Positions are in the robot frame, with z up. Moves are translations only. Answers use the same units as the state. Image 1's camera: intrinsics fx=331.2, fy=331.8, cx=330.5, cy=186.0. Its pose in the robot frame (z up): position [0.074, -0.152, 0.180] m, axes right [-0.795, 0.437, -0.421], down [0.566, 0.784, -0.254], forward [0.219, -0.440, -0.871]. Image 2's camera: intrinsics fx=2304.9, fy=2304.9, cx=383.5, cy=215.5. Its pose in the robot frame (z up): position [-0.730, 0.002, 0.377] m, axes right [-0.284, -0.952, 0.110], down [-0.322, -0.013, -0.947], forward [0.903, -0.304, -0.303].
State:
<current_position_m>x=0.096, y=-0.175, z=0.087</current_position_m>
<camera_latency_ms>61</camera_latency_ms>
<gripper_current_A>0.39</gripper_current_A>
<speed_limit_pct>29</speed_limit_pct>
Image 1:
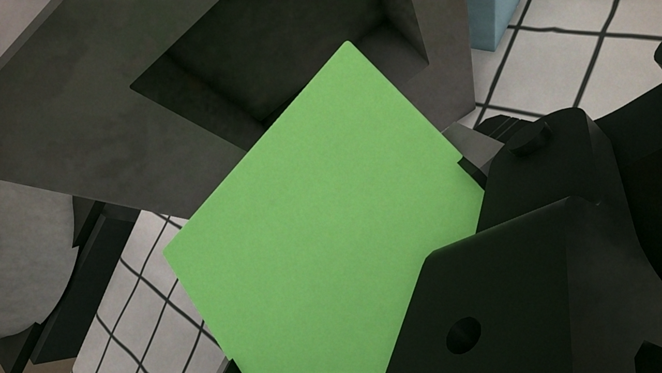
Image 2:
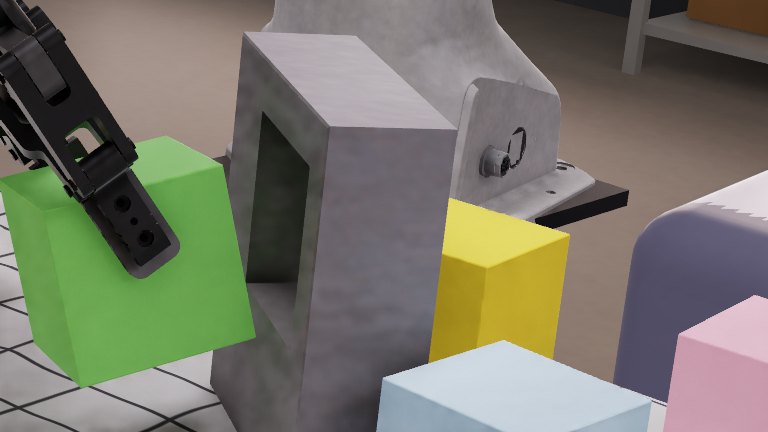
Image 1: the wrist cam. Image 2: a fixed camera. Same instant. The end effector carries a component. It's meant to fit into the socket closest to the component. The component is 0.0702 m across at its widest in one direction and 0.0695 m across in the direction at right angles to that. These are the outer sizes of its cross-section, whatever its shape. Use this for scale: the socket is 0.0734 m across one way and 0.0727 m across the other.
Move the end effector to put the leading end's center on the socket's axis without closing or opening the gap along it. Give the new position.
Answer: x=0.077, y=-0.175, z=0.096
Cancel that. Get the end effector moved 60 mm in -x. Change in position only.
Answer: x=-0.060, y=0.000, z=0.000
